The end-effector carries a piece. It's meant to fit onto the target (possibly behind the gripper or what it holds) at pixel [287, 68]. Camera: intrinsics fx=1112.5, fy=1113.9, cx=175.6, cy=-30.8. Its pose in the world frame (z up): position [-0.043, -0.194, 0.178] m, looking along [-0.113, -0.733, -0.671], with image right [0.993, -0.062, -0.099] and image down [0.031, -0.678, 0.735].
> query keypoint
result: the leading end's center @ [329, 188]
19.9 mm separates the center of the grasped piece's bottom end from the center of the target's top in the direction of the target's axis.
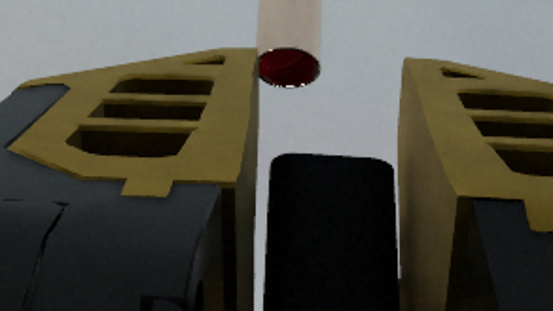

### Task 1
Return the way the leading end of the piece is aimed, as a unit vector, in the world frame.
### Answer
[0.00, 0.00, -1.00]
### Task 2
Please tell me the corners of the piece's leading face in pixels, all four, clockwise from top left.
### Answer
[270, 151], [397, 159], [383, 223], [266, 215]
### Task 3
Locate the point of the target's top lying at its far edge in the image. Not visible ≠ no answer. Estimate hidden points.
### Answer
[287, 89]
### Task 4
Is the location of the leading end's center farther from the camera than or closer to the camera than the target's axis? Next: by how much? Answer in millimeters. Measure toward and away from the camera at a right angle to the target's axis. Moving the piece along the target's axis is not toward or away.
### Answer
closer, 2.2 mm
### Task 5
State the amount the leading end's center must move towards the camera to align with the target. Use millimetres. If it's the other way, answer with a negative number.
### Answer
-2.2
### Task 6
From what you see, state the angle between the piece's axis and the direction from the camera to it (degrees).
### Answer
58°
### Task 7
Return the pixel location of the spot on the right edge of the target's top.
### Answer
[321, 69]
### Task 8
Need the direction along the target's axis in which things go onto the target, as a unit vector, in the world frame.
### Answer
[0.00, 0.00, -1.00]
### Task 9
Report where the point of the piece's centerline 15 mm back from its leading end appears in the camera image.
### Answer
[328, 303]
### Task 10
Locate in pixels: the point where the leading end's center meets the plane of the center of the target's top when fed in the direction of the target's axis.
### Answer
[330, 60]
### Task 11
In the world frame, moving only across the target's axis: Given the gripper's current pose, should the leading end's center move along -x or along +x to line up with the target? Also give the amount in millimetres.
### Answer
-x, 5.7 mm
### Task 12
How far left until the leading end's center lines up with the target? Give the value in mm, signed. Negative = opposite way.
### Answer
5.7
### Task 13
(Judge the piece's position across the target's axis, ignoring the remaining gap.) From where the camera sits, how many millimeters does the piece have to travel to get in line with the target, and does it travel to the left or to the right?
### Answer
5.7 mm, to the left
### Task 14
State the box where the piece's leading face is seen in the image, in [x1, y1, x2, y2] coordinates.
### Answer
[266, 151, 397, 223]
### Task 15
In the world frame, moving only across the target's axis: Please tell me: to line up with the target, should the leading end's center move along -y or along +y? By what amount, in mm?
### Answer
-y, 2.2 mm
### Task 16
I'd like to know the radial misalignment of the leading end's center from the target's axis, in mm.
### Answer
6.1 mm
